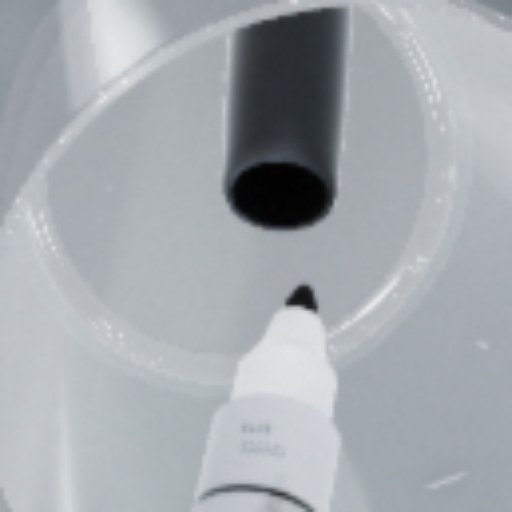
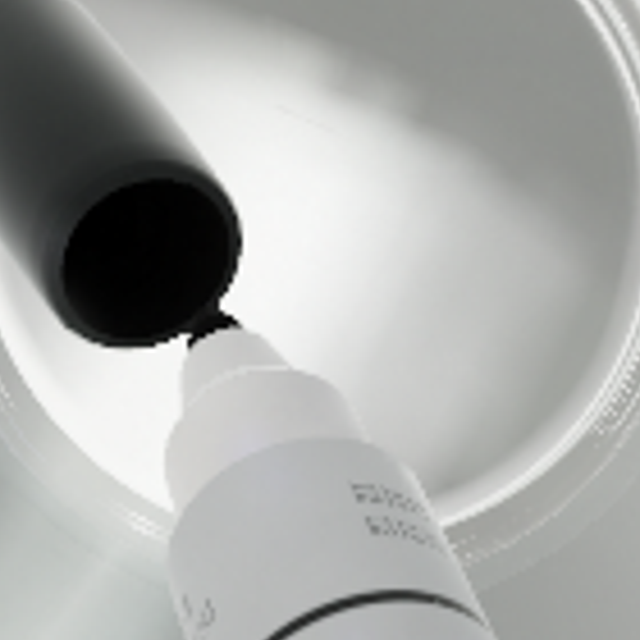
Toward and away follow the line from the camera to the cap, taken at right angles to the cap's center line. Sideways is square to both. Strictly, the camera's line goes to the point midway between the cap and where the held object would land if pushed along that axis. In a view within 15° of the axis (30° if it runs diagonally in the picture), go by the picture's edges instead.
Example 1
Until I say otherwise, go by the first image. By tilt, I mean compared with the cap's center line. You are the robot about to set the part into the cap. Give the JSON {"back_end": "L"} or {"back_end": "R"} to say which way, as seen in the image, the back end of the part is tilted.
{"back_end": "L"}

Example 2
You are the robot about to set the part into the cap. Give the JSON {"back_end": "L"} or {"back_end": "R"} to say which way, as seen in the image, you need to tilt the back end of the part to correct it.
{"back_end": "R"}

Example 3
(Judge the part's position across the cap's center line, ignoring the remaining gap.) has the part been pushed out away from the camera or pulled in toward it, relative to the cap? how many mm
pulled in toward the camera, 2.4 mm

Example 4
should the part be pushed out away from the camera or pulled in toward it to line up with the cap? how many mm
pushed out away from the camera, 2.4 mm

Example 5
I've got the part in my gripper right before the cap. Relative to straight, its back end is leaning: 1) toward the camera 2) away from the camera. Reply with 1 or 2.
1

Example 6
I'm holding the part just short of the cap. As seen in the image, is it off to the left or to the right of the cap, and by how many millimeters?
To the right, 4.1 mm
